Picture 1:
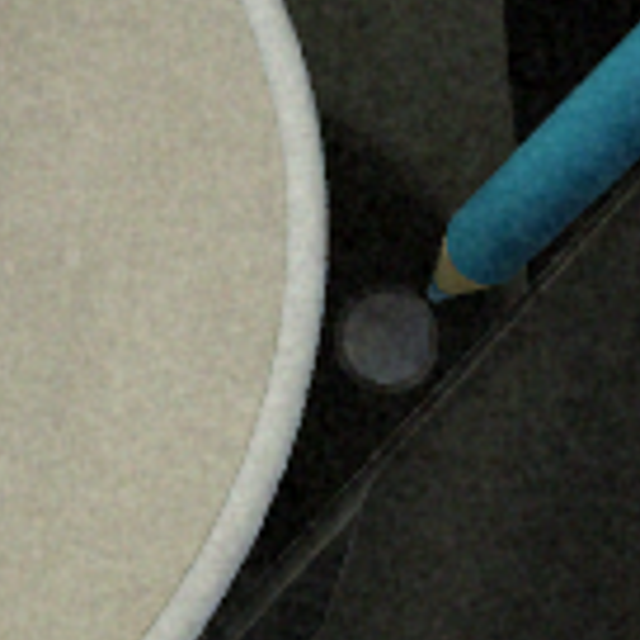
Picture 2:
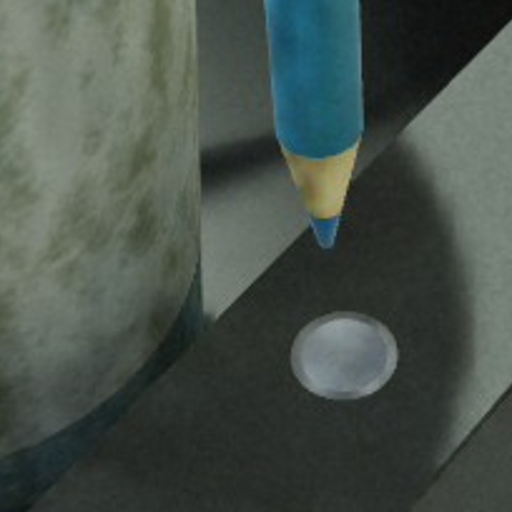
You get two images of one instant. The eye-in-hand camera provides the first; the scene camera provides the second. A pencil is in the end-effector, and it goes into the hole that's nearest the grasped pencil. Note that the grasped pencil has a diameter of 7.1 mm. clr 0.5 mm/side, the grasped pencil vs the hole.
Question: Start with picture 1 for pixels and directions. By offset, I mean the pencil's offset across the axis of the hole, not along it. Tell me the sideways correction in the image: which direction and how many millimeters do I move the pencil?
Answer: Right, 0.7 mm
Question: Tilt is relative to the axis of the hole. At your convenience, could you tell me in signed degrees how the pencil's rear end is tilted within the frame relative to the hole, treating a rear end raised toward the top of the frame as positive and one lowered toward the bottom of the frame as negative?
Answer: +3°
